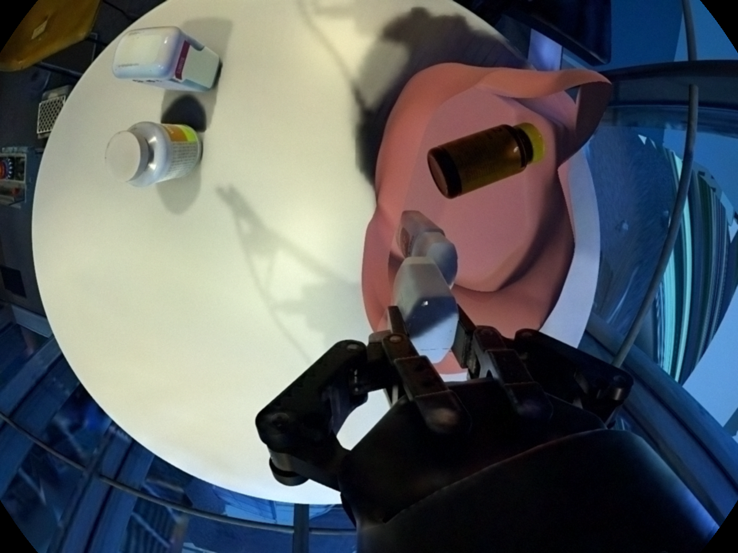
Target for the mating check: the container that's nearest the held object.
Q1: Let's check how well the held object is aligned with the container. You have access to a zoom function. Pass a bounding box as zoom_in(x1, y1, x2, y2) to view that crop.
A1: zoom_in(340, 200, 510, 370)
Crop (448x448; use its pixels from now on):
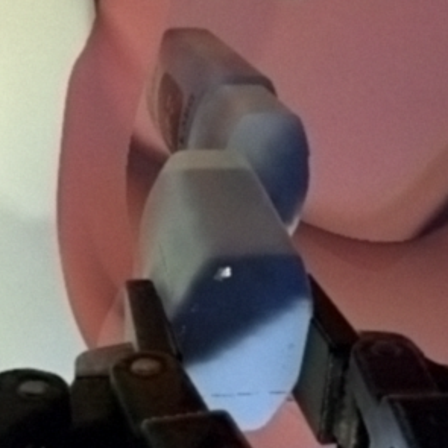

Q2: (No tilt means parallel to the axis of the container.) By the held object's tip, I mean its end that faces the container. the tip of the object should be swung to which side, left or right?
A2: left

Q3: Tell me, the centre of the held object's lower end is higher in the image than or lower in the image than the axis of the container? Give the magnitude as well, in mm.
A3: Lower, 5.5 mm

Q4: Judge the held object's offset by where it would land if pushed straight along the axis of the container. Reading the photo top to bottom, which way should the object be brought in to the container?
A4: Toward the top

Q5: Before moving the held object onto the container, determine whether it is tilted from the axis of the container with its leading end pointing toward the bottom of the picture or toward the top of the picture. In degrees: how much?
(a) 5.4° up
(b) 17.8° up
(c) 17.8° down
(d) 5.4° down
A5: a

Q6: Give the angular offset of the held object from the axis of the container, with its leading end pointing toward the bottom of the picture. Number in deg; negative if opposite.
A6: -5.4

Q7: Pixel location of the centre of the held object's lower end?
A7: [199, 235]

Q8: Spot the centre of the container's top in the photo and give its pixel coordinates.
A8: [263, 186]

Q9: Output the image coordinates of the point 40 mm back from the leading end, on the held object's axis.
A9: [234, 340]

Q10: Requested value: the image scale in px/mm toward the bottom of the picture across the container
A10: 3.6

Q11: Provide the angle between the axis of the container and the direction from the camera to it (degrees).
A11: 29.3°

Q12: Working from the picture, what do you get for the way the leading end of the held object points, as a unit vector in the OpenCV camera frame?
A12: [-0.04, -0.49, 0.87]

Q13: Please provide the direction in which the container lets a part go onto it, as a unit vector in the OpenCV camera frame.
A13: [-0.08, -0.40, 0.91]

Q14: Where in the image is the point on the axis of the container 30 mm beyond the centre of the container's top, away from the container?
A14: [302, 237]

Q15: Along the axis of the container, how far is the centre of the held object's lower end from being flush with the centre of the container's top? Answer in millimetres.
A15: 15.3 mm

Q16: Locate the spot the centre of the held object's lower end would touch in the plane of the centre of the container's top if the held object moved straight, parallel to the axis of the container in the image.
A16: [186, 208]
